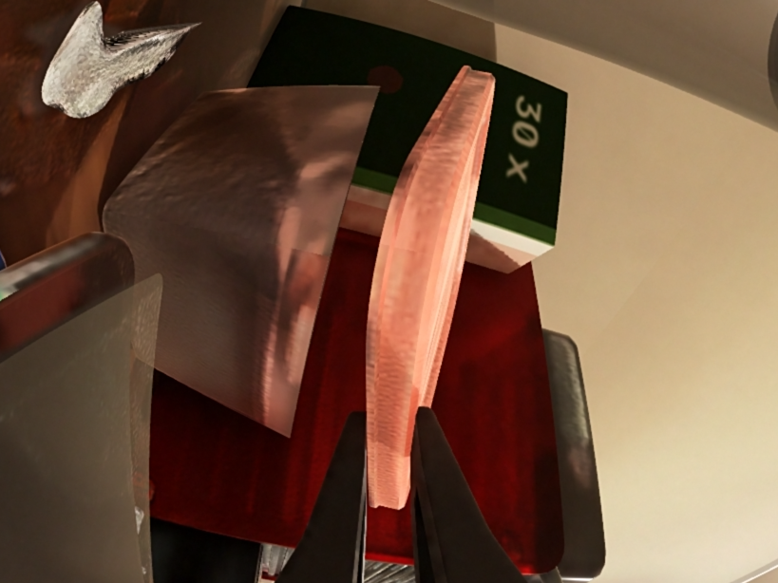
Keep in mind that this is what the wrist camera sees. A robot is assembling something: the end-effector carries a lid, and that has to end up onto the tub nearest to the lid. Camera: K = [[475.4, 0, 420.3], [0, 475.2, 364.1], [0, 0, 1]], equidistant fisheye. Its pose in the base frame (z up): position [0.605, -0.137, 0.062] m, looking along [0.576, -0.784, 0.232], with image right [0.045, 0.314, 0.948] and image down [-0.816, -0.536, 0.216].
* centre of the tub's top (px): (330, 258)
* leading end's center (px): (421, 279)
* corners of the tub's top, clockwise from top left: (385, 69), (286, 456), (330, 259), (329, 256)
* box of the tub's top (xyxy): [286, 69, 385, 456]
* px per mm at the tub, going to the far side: 0.0
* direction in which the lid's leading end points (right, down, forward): [-0.97, -0.21, 0.07]
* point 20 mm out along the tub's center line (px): (388, 272)
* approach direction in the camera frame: [-0.95, -0.22, -0.23]
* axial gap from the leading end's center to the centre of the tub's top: 26.2 mm
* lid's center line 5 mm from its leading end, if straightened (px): (438, 284)
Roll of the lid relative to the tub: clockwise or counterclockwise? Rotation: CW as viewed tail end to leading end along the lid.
clockwise
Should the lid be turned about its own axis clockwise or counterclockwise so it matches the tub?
counterclockwise
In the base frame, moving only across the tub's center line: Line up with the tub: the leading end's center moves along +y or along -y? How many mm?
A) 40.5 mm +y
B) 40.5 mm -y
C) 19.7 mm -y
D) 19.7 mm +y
C
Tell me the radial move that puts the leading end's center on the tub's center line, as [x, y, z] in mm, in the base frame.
[19.8, -19.7, 0.0]
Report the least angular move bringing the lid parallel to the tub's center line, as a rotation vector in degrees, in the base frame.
[14, 10, 0]
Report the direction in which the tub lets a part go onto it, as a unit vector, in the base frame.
[0.00, 0.00, -1.00]
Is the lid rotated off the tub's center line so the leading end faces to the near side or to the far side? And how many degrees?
far side, 17°
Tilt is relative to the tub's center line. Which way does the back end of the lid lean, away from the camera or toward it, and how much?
Toward the camera, 17 degrees.
